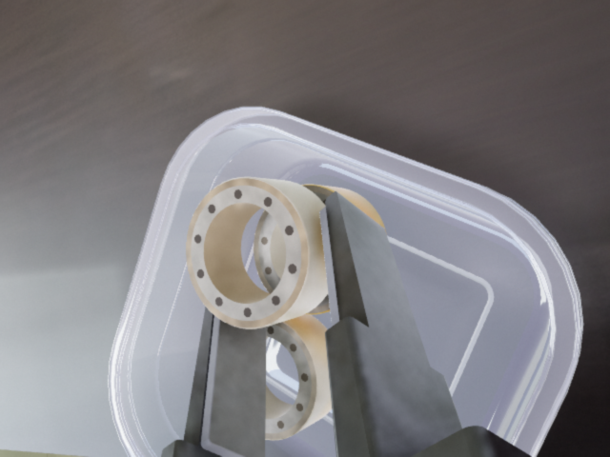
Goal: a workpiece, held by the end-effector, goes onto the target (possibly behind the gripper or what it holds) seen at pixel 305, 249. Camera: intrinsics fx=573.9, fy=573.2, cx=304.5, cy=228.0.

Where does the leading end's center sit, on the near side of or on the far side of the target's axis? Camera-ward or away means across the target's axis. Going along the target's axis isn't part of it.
far side
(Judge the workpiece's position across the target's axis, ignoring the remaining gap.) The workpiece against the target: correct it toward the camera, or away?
toward the camera
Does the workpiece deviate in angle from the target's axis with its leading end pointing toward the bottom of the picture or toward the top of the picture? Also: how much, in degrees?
up, 1.3°
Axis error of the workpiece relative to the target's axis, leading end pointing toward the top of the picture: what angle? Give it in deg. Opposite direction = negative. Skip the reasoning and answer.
1.3
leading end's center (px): (278, 249)
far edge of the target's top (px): (252, 252)
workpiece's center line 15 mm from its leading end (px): (248, 252)
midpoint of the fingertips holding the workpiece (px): (290, 268)
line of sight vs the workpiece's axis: 32.7°
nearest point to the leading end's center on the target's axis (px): (283, 250)
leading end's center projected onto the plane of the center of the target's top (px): (300, 248)
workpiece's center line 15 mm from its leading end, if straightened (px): (248, 251)
